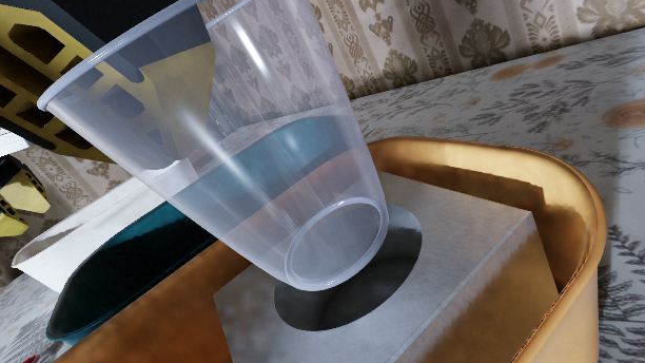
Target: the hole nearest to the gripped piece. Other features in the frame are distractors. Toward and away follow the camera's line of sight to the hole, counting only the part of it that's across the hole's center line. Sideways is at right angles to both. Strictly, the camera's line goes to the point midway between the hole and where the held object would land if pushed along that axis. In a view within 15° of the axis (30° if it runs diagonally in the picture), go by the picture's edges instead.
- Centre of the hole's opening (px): (345, 256)
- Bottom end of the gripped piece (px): (336, 240)
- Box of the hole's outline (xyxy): [274, 203, 422, 330]
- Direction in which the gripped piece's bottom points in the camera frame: [0.48, 0.77, 0.42]
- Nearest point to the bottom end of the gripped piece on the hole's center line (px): (338, 246)
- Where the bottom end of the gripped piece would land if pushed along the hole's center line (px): (342, 250)
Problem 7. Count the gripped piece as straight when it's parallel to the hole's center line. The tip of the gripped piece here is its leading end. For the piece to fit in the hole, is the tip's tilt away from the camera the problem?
Yes
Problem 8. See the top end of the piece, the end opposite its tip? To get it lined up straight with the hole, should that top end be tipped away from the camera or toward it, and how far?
Away from the camera, 3 degrees.
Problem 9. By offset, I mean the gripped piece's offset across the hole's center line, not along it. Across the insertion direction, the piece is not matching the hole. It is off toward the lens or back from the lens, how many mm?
Back from the lens, 4.6 mm.
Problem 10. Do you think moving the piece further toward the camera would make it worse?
No
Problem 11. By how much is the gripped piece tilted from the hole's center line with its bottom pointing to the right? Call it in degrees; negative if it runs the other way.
+4
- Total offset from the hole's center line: 4.6 mm
